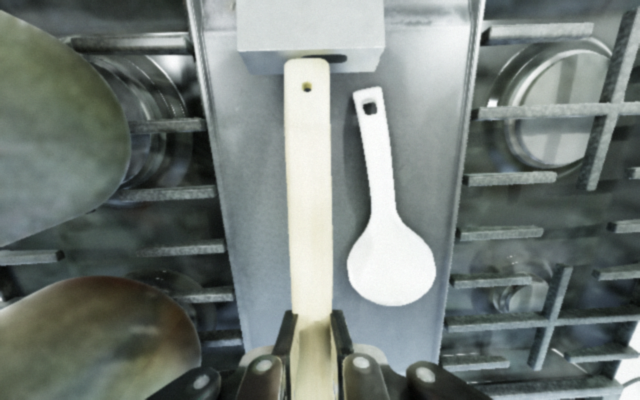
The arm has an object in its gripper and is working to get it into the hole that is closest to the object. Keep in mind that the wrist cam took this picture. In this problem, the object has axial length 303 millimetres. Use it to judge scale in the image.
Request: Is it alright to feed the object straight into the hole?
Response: No. Swing the object's back end 5° away from the camera, pivoting on its leading end. Move the object 10 mm right and 1 mm away from the camera. Then push it straight in.

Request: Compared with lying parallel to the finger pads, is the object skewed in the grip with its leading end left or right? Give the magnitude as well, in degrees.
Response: Left, 1°

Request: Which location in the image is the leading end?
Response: [306, 61]

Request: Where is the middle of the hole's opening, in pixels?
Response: [323, 59]

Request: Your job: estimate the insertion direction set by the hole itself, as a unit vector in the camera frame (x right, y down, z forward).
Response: [-0.04, -1.00, 0.03]

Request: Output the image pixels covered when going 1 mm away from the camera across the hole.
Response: 1.2

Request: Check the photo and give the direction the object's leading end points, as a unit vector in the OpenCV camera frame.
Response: [-0.04, -0.99, 0.12]

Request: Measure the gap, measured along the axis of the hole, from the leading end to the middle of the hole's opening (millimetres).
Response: 2 mm

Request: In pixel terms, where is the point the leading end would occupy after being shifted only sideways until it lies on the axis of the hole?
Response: [324, 62]

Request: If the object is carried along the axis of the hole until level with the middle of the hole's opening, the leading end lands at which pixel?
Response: [306, 58]
